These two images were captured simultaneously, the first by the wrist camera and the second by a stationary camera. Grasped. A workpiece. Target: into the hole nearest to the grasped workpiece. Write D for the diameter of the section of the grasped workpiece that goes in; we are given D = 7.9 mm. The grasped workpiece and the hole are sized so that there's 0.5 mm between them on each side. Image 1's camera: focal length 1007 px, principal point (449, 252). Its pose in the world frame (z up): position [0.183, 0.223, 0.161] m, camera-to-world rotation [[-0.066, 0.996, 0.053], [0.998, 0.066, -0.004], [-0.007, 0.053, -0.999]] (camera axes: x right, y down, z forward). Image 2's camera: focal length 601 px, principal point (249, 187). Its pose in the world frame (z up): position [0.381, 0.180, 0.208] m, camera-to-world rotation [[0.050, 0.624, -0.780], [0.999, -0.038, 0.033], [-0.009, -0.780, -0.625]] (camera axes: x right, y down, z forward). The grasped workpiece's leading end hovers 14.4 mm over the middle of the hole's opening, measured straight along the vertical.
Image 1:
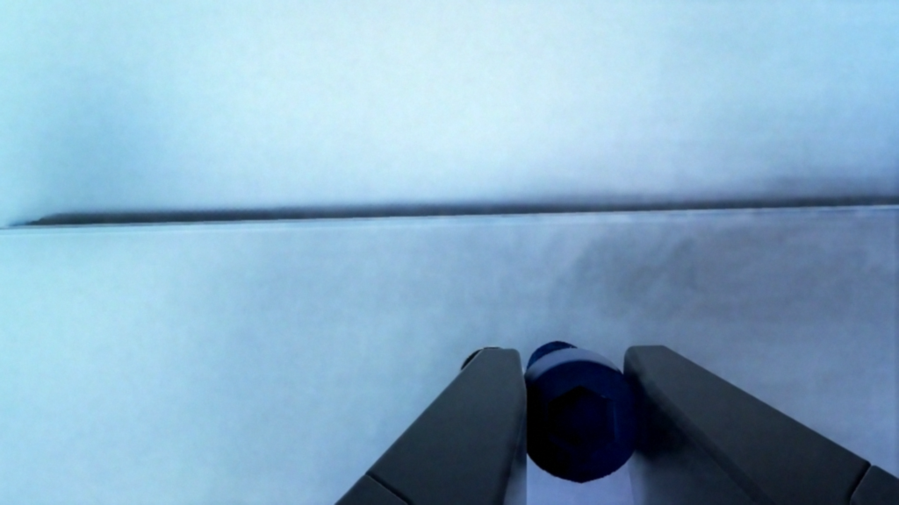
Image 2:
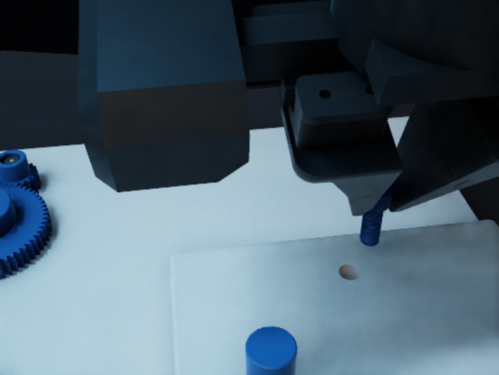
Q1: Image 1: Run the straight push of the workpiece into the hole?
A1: Not yet. Shift the workpiece 8 mm to the left and 4 mm toward the bottom of the picture. Then guide it straight in.
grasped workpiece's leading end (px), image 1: (557, 371)
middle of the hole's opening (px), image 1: (492, 379)
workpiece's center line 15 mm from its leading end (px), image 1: (568, 395)
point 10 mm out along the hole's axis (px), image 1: (494, 392)
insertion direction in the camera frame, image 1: [0.01, -0.05, 1.00]
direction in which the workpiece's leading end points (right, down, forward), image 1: [0.02, -0.06, 1.00]
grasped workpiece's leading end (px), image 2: (369, 239)
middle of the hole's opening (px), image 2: (349, 271)
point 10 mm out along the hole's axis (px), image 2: (352, 254)
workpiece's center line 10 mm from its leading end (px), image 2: (371, 221)
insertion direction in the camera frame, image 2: [0.01, 0.78, 0.63]
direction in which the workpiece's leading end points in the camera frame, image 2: [0.03, 0.77, 0.63]
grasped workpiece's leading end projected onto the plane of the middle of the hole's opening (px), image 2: (365, 263)
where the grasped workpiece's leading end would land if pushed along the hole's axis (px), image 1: (547, 354)

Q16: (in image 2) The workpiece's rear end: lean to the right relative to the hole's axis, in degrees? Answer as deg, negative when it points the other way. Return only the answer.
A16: -1
